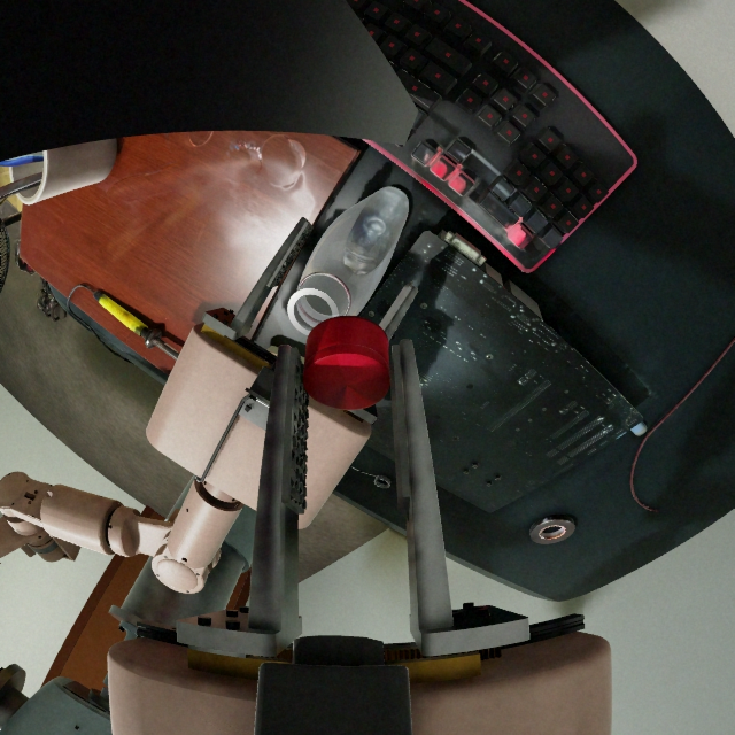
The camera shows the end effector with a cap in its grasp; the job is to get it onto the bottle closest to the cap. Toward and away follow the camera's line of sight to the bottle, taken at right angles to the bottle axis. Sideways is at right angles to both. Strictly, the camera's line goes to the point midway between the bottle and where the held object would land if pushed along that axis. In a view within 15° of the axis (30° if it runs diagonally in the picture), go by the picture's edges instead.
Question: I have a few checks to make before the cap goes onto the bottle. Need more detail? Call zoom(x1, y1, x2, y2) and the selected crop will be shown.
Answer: zoom(230, 200, 530, 500)
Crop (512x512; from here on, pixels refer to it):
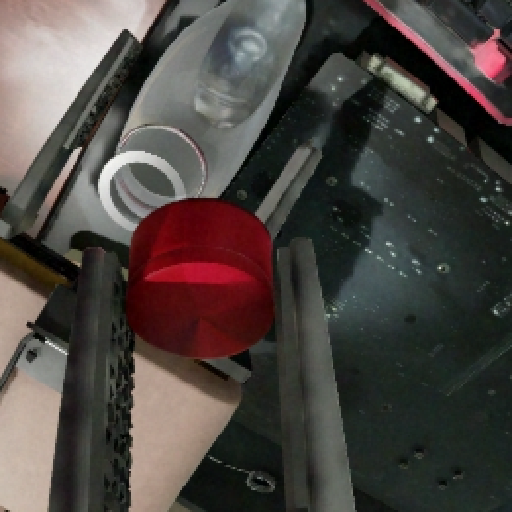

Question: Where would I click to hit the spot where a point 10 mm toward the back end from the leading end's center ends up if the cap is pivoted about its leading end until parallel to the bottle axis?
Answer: x=190, y=277

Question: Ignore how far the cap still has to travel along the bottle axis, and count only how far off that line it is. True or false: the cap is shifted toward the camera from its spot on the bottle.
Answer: True

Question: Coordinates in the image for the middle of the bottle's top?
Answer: x=141, y=194

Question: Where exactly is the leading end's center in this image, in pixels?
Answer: x=202, y=252

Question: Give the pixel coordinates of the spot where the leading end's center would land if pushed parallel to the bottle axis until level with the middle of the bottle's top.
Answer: x=233, y=185

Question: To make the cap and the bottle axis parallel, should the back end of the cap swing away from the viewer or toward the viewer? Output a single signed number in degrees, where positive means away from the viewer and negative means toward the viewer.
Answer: -6.7

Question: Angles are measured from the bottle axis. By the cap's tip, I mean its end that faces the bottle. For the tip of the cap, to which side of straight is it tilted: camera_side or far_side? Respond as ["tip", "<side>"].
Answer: ["tip", "camera_side"]

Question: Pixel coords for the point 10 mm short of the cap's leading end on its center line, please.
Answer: x=201, y=286

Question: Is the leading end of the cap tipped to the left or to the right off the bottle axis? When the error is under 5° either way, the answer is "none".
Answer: left

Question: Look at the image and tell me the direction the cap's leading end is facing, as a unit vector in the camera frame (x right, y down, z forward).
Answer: [-0.01, -0.74, 0.67]
